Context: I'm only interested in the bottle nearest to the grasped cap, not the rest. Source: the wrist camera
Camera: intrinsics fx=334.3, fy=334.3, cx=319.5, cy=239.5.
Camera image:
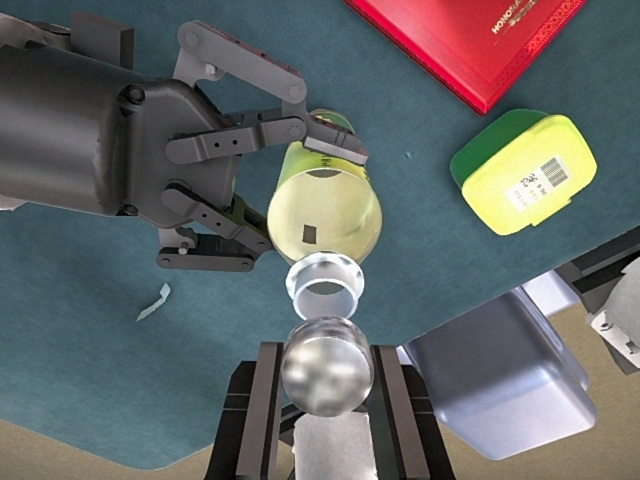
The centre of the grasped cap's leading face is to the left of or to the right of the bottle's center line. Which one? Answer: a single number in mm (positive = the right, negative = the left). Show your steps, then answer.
Leading end at (326, 355), bottle at (325, 303)
Gap along the axis ≈ 24.0 mm
Pushed straight on, it lands at (324, 303)
Its miss has a component of 0.5 px to the left
Scale that way ≈ 2.61 px/mm
Offset = 0.5 / 2.61 = 0.2 mm
Answer: -0.2
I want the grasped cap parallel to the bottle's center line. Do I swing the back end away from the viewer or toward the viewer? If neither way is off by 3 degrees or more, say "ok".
away
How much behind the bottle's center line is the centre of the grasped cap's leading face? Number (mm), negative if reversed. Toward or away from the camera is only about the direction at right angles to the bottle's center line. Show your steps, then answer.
Leading end at (326, 355), bottle at (325, 303)
Gap along the axis ≈ 24.0 mm
Pushed straight on, it lands at (324, 303)
Its miss has a component of 0.6 px toward the viewer
Scale that way ≈ 1.91 px/mm
Offset = 0.6 / 1.91 = 0.3 mm
Answer: -0.3
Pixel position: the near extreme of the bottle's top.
(324, 278)
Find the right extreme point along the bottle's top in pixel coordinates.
(358, 303)
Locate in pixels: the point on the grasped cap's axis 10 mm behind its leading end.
(327, 372)
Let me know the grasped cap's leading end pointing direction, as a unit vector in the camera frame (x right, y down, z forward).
[-0.02, -0.16, 0.99]
